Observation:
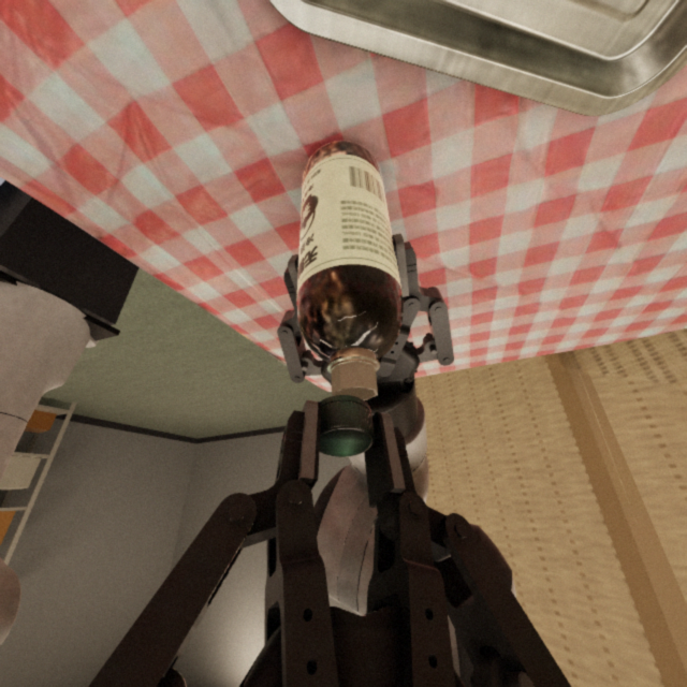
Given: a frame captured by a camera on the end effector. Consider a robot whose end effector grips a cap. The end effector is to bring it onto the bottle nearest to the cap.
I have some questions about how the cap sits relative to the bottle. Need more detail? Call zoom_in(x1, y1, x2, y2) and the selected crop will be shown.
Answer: zoom_in(280, 350, 420, 490)
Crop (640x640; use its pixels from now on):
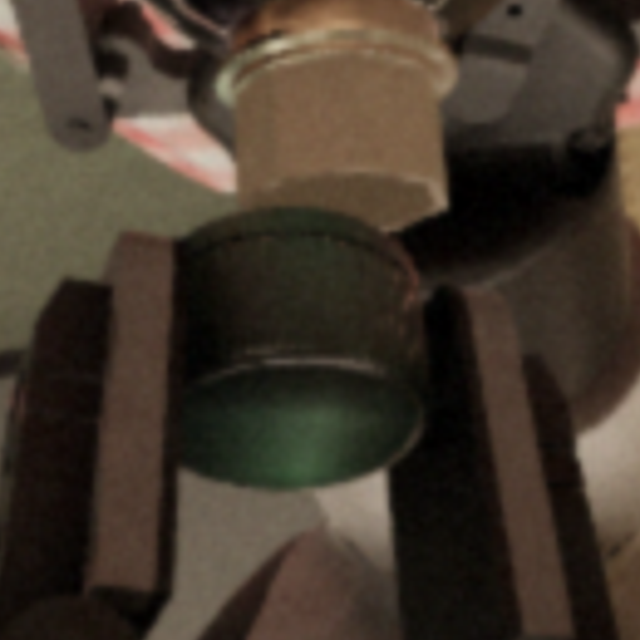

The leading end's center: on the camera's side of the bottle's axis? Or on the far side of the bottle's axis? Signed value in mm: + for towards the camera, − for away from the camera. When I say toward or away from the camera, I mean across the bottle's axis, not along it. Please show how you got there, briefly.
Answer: Leading end at [284, 287], bottle at [343, 204]
Gap along the axis ≈ 8.3 mm
Pushed straight on, it lands at [281, 216]
Its miss has a component of 8.4 px away from the camera
Scale that way ≈ 2.8 px/mm
Offset = 8.4 / 2.8 = 3.0 mm
=> -3.0

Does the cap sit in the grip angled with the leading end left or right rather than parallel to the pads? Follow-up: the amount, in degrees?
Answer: 0°

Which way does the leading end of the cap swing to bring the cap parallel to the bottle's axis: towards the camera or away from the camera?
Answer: Towards

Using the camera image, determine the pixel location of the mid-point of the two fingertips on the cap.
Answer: [292, 360]

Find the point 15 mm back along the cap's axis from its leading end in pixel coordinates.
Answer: [288, 409]

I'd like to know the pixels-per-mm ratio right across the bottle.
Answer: 8.8

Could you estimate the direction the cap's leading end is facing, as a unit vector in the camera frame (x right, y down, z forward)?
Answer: [-0.03, -0.66, 0.75]

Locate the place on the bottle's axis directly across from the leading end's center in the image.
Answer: [347, 277]
